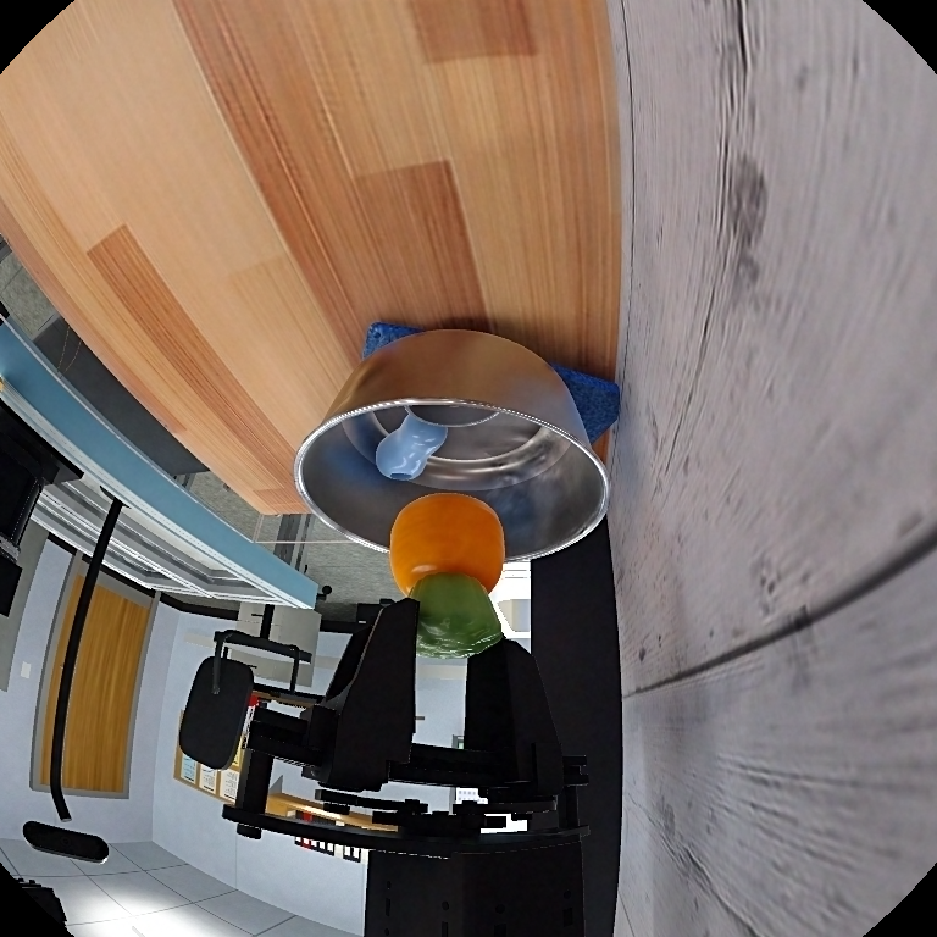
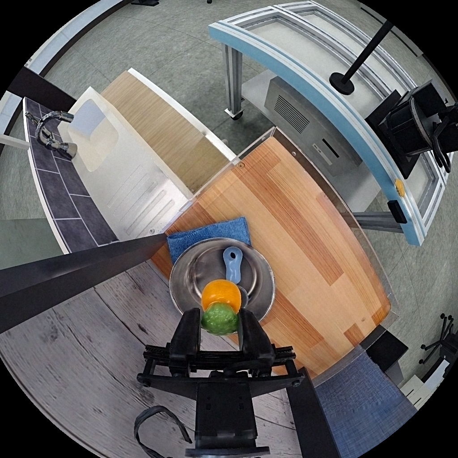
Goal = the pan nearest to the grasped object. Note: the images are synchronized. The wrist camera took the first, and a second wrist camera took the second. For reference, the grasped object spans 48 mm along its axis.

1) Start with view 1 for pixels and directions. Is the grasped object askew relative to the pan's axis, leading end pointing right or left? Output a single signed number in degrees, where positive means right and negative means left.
-3
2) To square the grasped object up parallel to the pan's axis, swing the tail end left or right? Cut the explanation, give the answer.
left
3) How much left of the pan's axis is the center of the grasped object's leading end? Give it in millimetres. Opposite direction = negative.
0.4
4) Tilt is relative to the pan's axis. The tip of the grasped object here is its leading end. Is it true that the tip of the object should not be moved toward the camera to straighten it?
No
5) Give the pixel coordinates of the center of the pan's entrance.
(449, 507)
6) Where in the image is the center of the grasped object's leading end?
(447, 523)
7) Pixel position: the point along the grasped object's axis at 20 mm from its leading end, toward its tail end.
(446, 570)
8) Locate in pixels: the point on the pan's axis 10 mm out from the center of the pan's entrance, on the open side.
(447, 533)
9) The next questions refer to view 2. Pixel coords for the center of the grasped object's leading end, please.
(221, 292)
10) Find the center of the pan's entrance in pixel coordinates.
(221, 291)
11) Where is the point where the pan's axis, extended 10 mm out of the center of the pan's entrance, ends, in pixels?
(221, 295)
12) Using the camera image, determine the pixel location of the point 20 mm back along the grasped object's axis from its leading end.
(221, 305)
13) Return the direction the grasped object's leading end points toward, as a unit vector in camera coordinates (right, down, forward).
[-0.02, -0.30, 0.95]
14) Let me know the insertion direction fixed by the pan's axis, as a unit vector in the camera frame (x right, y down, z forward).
[0.04, -0.07, 1.00]
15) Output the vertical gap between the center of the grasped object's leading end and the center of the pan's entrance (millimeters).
5.9
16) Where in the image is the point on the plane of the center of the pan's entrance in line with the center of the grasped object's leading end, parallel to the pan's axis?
(221, 290)
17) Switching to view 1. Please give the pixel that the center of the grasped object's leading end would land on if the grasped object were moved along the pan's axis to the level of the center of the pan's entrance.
(448, 509)
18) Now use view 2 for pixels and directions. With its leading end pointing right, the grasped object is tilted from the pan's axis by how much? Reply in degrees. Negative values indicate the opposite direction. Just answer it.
-6
